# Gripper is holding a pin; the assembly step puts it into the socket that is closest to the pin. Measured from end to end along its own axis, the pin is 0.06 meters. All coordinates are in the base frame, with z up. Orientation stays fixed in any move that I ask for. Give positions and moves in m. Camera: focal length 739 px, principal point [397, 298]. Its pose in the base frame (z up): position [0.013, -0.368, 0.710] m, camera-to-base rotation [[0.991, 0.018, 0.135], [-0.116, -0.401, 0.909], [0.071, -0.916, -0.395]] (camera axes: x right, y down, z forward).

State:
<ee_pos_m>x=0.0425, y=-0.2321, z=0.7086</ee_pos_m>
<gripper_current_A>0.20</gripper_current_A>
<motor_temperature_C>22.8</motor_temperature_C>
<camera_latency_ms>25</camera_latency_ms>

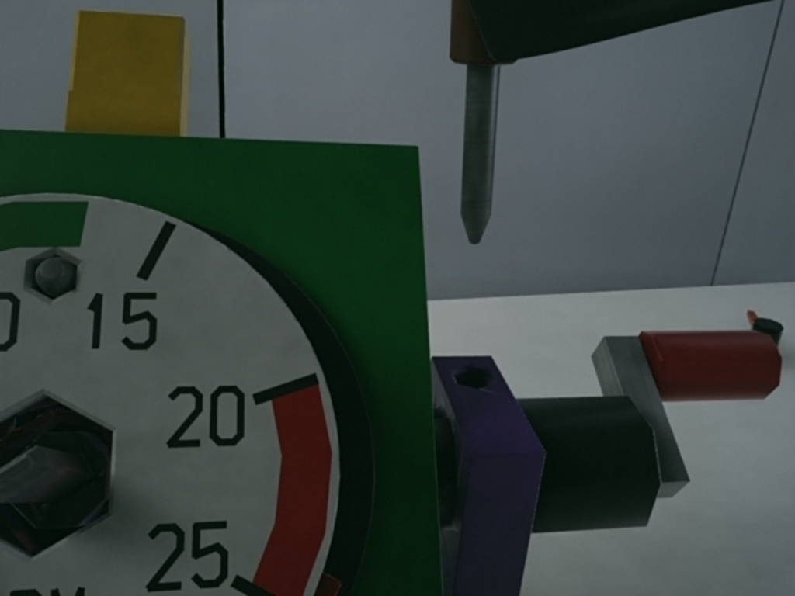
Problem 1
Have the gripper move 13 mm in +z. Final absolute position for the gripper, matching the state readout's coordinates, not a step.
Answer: x=0.0425, y=-0.2321, z=0.7216
